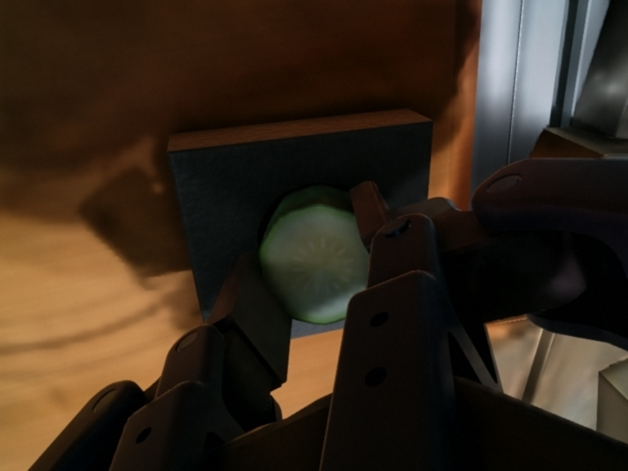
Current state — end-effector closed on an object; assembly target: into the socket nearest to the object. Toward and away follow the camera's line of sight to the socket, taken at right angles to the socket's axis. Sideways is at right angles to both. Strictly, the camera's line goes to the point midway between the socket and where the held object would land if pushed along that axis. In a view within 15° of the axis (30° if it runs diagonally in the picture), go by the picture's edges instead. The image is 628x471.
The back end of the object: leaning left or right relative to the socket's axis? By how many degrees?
11° left
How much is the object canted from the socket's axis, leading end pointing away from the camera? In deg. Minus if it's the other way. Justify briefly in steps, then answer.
Leading end at (323,241)
10 mm back along its center line: (322,253)
If it were straight, that would be at (331,256)
The difference has a component of 6.3 px closer to the camera
At about 2.87 px/mm, that's 6.3 / 2.87 = 2.2 mm
Its back end leans asin(2.2 / 10) = 13° that way, so its leading end points farther from the camera
Answer: 13
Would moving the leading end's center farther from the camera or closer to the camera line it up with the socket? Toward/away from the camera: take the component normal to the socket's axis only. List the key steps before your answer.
Leading end at (323,241), socket at (317,239)
Gap along the axis ≈ 6.7 mm
Pushed straight in, it lands at (317,231)
Its miss has a component of 6.5 px closer to the camera
Scale that way ≈ 2.64 px/mm
Offset = 6.5 / 2.64 = 2.5 mm
Answer: farther
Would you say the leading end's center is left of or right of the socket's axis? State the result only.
right
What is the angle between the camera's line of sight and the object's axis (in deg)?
21
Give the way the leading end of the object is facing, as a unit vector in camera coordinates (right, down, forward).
[0.03, -0.35, 0.94]
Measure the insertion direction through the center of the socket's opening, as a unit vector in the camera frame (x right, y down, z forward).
[-0.24, -0.44, 0.86]
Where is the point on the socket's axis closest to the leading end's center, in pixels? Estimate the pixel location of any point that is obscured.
(322,249)
